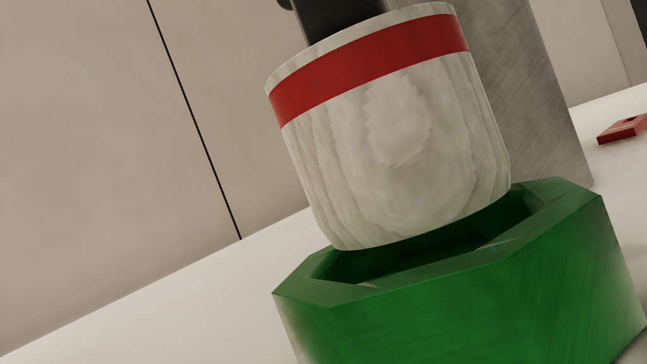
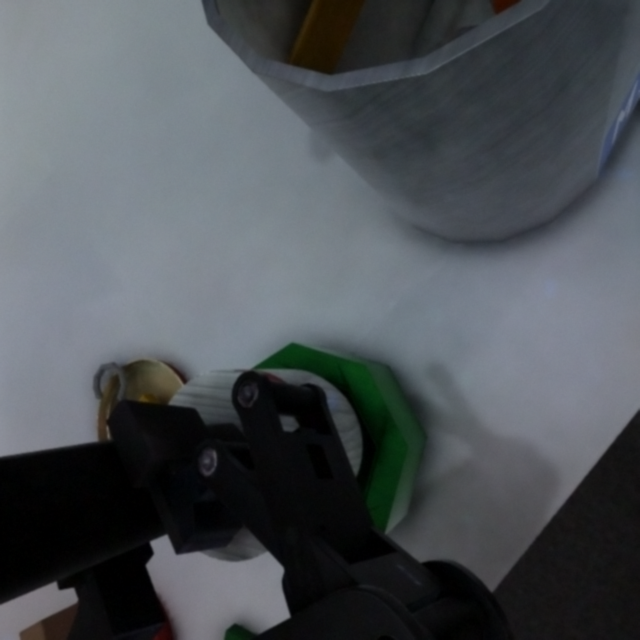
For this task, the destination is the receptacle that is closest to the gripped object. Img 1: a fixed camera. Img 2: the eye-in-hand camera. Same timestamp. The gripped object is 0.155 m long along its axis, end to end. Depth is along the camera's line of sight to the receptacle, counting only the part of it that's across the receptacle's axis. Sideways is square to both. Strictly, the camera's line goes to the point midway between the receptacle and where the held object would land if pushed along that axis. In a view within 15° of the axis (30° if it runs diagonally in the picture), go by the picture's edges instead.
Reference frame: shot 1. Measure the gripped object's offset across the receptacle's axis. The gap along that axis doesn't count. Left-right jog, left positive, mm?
1.2 mm
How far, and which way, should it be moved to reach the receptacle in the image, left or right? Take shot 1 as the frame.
1.2 mm left
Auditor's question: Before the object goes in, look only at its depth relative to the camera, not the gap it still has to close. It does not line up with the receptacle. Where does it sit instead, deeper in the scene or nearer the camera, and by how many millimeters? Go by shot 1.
Deeper in the scene, 4.5 mm
